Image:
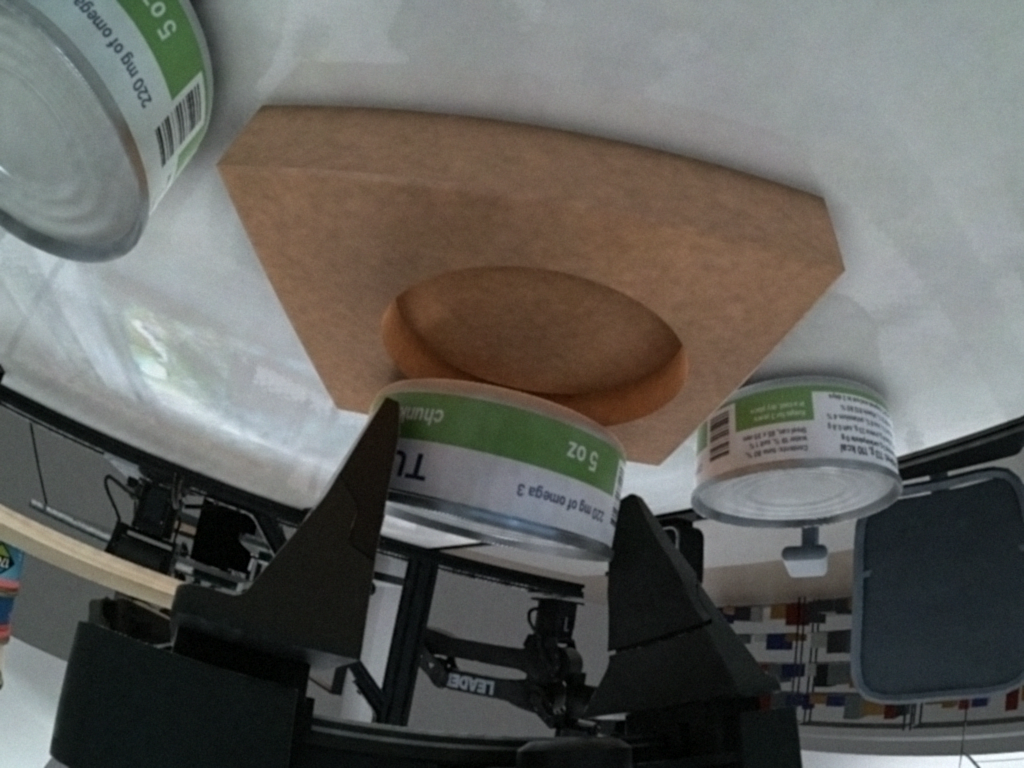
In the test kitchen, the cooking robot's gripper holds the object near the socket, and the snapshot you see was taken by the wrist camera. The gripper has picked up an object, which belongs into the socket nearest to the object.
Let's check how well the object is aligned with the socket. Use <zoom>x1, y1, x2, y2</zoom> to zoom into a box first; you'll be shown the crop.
<zoom>270, 30, 900, 660</zoom>
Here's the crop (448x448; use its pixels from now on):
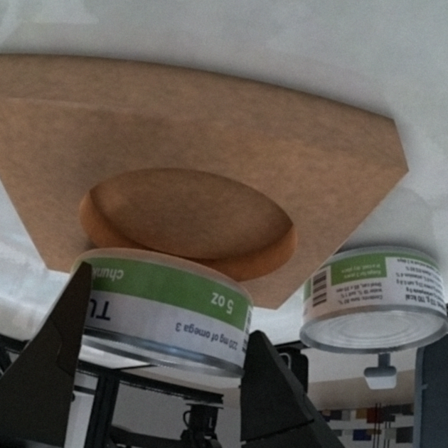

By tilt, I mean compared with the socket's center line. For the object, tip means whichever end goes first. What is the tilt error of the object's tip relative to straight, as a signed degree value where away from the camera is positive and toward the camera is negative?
-6°

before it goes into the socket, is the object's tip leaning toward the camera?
yes

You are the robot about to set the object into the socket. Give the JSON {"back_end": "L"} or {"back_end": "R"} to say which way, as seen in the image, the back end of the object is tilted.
{"back_end": "L"}

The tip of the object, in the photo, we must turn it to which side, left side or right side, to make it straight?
left

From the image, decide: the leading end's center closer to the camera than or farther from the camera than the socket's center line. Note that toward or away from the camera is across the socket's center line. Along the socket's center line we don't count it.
Farther

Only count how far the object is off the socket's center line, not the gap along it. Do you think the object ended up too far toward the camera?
No
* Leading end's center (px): (164, 282)
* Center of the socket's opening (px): (186, 239)
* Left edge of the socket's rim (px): (80, 221)
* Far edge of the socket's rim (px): (177, 280)
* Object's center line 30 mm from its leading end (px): (148, 346)
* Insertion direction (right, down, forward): [0.16, -0.88, 0.45]
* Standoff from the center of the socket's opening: 6.8 mm
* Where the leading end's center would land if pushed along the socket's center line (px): (166, 269)
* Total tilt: 7°
